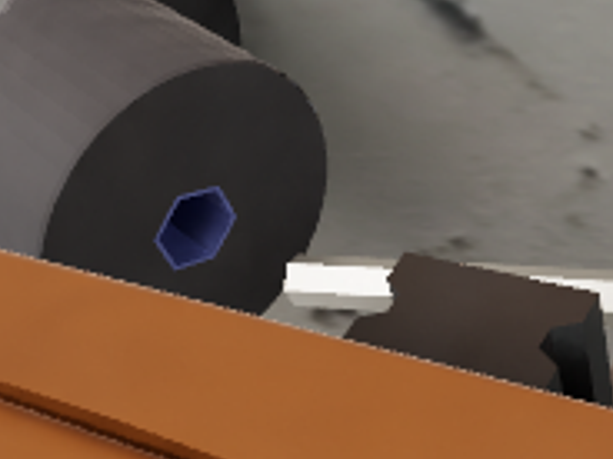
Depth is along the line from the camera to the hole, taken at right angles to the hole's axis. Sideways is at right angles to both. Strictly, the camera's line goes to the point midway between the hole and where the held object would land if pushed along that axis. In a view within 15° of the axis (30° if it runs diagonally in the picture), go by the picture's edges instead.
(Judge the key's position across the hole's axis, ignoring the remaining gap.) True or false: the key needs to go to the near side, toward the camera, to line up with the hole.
True
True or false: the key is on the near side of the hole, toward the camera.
False
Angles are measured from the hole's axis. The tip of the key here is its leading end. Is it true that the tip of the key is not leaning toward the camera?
No
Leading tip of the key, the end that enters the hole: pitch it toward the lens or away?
Away
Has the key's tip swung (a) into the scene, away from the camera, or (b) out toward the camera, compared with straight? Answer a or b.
b
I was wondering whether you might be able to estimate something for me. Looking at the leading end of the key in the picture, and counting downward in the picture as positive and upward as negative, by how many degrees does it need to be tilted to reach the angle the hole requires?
-29°
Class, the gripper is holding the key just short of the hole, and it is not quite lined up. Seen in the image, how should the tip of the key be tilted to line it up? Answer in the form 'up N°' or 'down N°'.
up 29°
